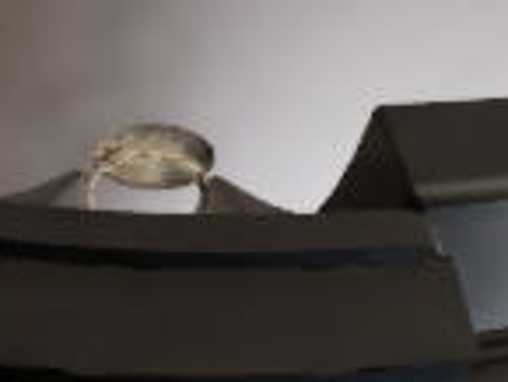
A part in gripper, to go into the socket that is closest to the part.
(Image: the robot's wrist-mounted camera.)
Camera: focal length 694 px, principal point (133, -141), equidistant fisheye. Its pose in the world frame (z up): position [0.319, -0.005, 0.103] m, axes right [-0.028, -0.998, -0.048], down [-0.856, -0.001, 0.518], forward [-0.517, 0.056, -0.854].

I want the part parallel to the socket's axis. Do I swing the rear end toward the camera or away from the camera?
away

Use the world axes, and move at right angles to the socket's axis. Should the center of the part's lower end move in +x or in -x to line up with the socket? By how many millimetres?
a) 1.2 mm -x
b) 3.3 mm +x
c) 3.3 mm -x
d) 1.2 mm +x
c

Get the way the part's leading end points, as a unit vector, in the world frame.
[-0.33, 0.00, -0.94]

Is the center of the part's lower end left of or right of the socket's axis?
left

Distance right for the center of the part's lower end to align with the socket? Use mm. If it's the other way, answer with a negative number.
1.7

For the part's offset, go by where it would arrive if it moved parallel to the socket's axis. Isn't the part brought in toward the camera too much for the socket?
Yes

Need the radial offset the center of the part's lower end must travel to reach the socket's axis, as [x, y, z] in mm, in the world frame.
[-3.3, -1.6, 0.0]

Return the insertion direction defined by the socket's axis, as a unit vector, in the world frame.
[0.00, 0.00, -1.00]

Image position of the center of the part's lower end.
(146, 193)

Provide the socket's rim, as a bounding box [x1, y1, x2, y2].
[93, 123, 215, 190]

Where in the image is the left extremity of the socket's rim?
(92, 156)

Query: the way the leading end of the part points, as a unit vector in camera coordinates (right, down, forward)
[0.05, -0.20, 0.98]

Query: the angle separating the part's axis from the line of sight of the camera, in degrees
39.3

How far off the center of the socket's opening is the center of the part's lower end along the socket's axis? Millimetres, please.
12.1 mm

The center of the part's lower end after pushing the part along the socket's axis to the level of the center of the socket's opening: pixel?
(147, 152)

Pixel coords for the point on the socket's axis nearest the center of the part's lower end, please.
(152, 200)
